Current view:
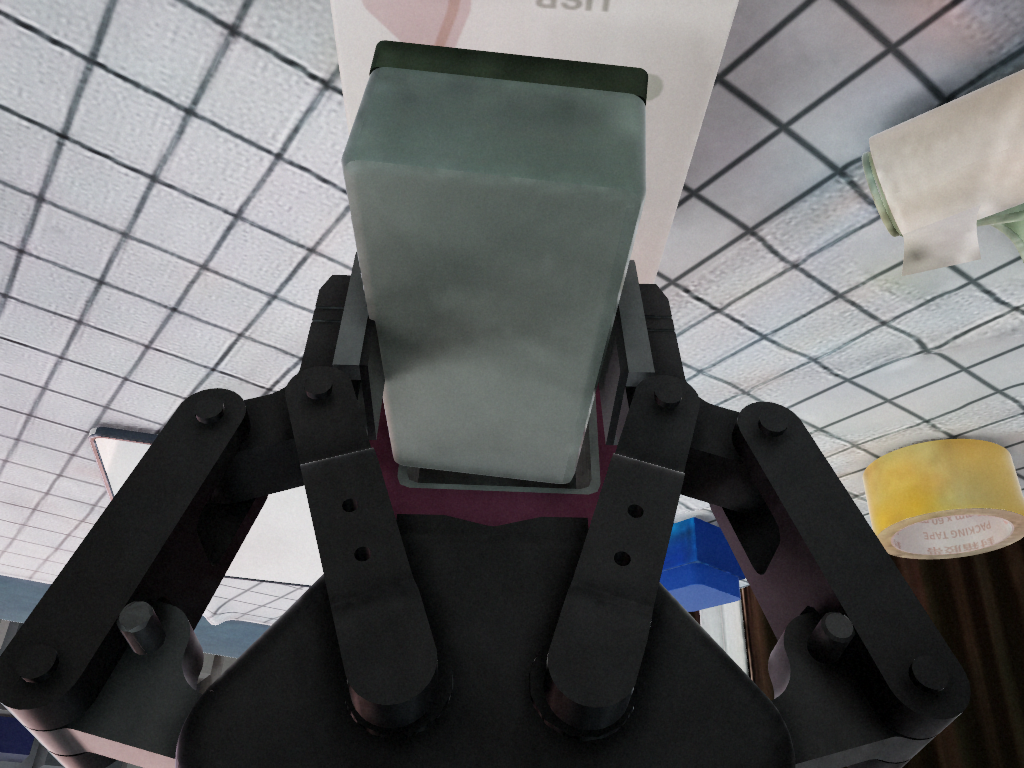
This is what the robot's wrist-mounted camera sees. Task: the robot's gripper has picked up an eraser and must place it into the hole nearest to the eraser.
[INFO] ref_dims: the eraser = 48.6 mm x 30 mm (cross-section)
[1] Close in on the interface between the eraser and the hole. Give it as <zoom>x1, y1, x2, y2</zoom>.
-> <zoom>190, 90, 720, 620</zoom>
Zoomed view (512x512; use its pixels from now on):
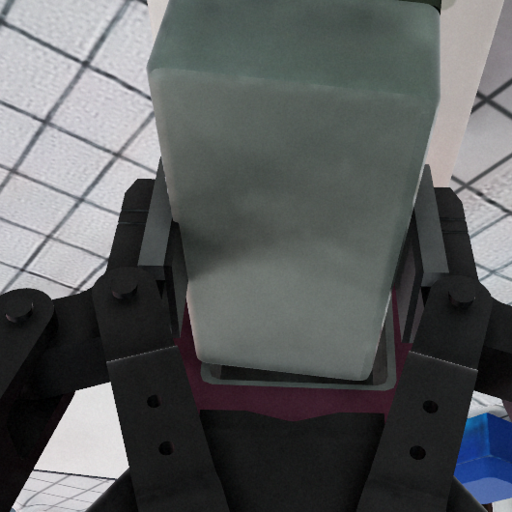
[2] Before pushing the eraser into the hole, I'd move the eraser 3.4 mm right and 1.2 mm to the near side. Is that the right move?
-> No. Turn the eraser 5 degrees counterclockwise, as seen from its back end. Then make that move, and slide it straight in.
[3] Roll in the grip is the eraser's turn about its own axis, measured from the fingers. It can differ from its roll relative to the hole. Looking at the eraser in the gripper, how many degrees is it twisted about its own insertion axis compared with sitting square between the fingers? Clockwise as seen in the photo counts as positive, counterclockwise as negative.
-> 6°
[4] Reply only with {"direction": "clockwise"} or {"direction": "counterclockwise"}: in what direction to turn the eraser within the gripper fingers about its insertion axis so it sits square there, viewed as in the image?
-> {"direction": "counterclockwise"}
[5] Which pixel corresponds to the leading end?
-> [288, 327]
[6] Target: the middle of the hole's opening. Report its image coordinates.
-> [300, 332]
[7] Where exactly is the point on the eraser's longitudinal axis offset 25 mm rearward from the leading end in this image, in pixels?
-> [290, 281]
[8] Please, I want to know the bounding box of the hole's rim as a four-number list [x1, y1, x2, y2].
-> [208, 282, 388, 385]
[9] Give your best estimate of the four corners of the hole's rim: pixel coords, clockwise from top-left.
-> [218, 282], [385, 289], [388, 385], [208, 379]
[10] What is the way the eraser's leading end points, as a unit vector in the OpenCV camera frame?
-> [-0.04, 0.52, 0.86]
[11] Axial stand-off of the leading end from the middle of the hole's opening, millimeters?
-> 0.5 mm
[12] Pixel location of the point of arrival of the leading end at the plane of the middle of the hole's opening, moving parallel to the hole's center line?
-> [288, 328]
